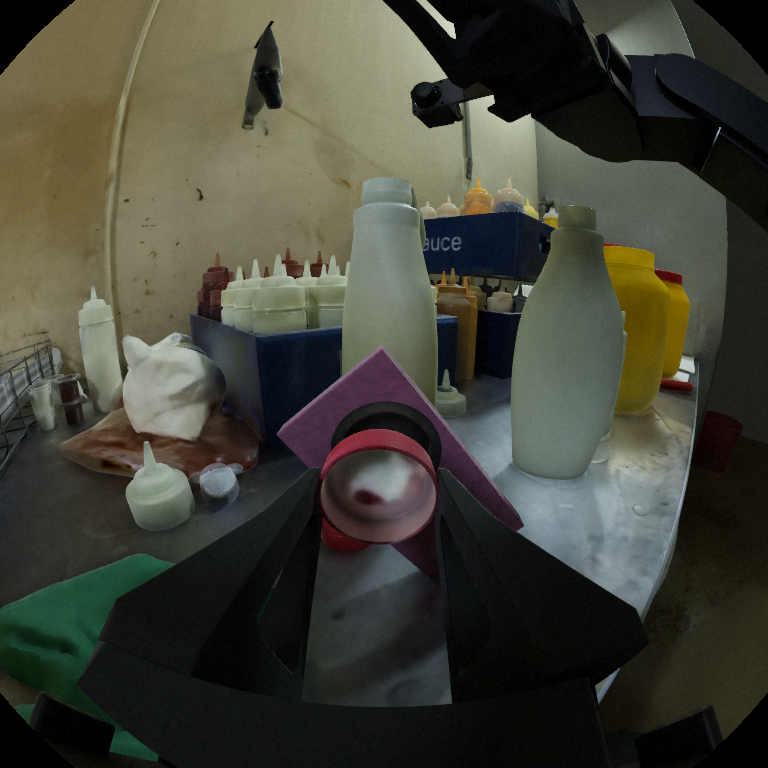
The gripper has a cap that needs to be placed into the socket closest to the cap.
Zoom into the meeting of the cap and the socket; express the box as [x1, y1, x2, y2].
[280, 330, 500, 550]
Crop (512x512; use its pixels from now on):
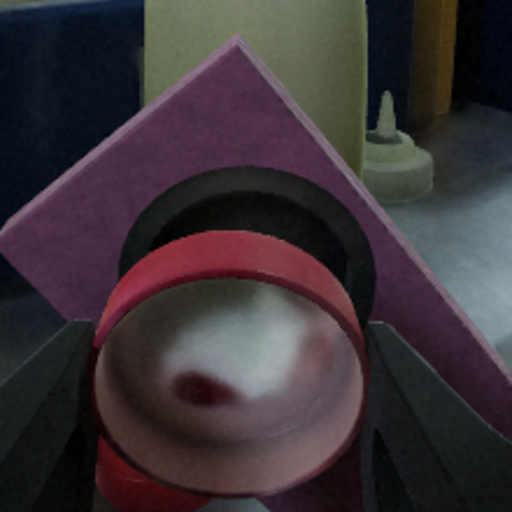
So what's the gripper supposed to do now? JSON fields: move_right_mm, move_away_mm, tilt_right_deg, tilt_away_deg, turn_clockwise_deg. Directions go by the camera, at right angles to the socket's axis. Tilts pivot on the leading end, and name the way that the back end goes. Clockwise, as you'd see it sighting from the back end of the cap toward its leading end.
{"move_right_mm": 2.3, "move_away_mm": 9.0, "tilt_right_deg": -1, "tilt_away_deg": 1, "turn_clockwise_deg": 0}
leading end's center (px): (229, 340)
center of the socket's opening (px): (246, 287)
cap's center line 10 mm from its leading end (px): (228, 379)
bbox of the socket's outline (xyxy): [142, 190, 351, 373]
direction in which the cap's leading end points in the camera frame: [0.00, -0.28, 0.96]
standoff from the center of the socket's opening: 33.0 mm
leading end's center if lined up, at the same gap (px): (242, 390)
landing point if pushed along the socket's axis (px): (236, 244)
